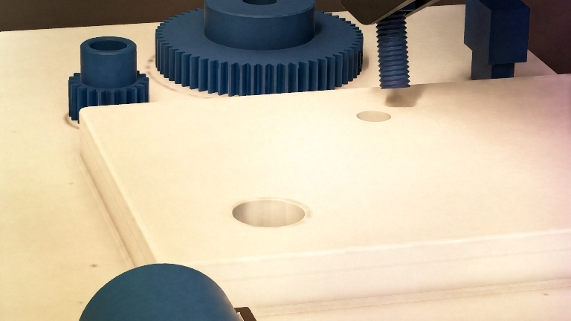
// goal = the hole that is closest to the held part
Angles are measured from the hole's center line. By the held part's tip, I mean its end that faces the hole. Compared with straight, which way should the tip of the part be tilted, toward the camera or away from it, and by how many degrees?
Away from the camera, 17°
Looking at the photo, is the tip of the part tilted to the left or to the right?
To the right.
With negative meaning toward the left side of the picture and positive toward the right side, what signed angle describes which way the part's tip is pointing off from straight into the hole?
+6°
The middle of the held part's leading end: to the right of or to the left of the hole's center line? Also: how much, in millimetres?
5 mm right
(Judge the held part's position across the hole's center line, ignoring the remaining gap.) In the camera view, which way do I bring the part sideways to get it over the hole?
To the left
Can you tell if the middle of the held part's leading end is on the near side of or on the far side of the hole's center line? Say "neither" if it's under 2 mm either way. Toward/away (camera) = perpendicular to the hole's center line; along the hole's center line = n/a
far side
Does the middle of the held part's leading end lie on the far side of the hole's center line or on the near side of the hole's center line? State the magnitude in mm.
6 mm to the far side
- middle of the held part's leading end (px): [394, 87]
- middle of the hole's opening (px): [373, 115]
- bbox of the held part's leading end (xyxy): [379, 86, 410, 89]
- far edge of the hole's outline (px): [374, 109]
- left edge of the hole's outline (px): [356, 114]
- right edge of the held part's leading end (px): [410, 86]
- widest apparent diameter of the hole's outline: 34 px
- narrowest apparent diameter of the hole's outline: 11 px
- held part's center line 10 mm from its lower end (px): [392, 50]
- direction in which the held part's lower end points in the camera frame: [0.06, 1.00, 0.06]
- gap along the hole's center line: 6 mm
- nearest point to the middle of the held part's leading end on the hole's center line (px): [374, 94]
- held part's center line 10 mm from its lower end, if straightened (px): [396, 52]
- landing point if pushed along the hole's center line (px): [394, 108]
